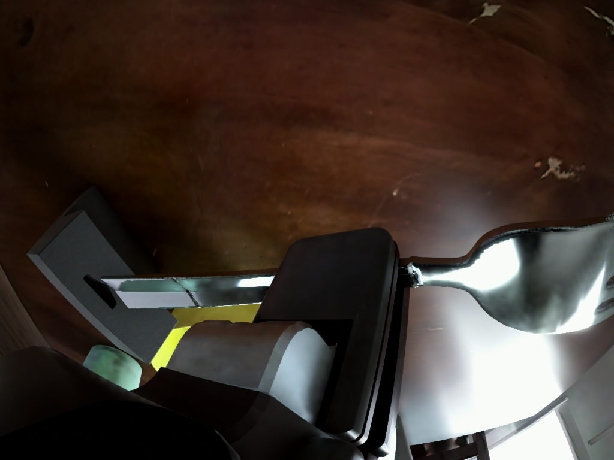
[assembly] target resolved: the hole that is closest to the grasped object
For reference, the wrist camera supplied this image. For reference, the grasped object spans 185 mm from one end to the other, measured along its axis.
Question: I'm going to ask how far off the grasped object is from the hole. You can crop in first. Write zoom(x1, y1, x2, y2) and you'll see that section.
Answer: zoom(50, 210, 250, 410)
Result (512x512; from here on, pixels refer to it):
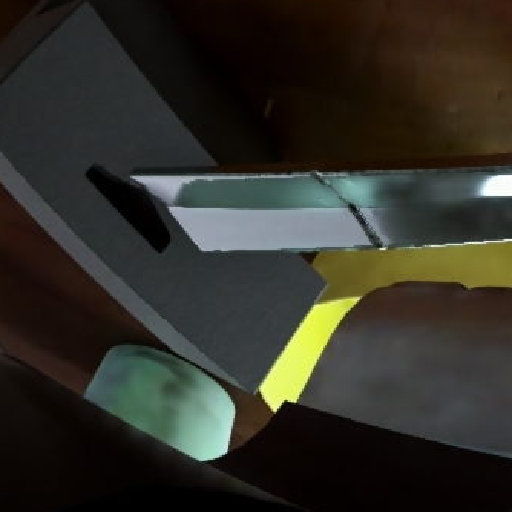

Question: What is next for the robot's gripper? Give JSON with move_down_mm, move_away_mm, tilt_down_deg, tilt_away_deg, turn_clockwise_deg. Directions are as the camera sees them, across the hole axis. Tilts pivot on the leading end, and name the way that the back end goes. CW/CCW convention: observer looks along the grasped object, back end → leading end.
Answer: {"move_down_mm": 0.6, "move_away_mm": 3.3, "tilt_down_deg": 6, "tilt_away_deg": 0, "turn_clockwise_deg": 0}

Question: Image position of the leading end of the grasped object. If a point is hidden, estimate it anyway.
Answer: [168, 207]

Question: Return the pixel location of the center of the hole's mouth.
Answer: [133, 202]

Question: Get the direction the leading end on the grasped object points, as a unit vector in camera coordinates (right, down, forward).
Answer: [-0.86, 0.15, 0.48]

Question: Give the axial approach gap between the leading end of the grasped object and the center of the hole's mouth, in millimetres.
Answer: 23.9

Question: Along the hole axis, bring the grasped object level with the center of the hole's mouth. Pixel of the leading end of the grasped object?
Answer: [119, 195]
